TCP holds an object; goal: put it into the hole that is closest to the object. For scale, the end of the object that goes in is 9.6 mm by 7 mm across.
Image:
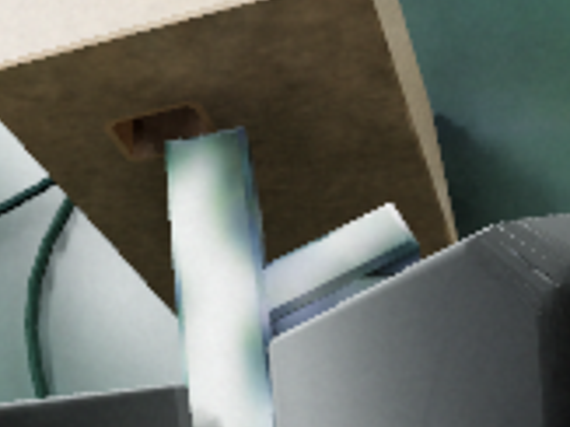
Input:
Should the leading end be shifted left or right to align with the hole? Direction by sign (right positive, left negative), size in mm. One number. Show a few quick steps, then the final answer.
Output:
Leading end at [210, 146], hole at [162, 132]
Gap along the axis ≈ 4.2 mm
Pushed straight in, it lands at [208, 116]
Its miss has a component of 46.4 px right
Scale that way ≈ 8.6 px/mm
Offset = 46.4 / 8.6 = 5.4 mm
=> -5.4

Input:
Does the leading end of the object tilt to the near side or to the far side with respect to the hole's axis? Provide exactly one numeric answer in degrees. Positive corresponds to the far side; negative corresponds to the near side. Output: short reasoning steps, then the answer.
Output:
If it were straight, the object would be seen about 55° from end-on
It's seen about 55° from end-on
Its back end leans 55 - 55 = 0°
=> 0

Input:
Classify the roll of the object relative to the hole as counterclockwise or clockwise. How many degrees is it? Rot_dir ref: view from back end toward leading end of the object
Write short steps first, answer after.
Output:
Across its leading end, its midline runs from [170, 151] to [249, 140]
Matched to the hole, that would run from [172, 154] to [248, 137]
So it's rolled about 8° clockwise
=> 8° clockwise

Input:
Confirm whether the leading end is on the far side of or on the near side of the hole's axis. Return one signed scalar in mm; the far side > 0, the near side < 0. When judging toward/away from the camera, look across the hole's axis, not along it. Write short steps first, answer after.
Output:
Leading end at [210, 146], hole at [162, 132]
Gap along the axis ≈ 4.2 mm
Pushed straight in, it lands at [208, 116]
Its miss has a component of 15.1 px to the near side
Scale that way ≈ 5.12 px/mm
Offset = 15.1 / 5.12 = 2.9 mm
=> -2.9

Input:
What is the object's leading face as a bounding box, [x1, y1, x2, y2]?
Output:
[163, 123, 254, 168]

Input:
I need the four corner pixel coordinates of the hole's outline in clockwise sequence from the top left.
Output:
[109, 124], [192, 104], [214, 140], [135, 159]

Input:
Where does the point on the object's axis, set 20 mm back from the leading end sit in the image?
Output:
[215, 307]

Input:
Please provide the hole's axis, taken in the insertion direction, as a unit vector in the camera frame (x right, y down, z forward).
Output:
[-0.06, -0.81, 0.58]
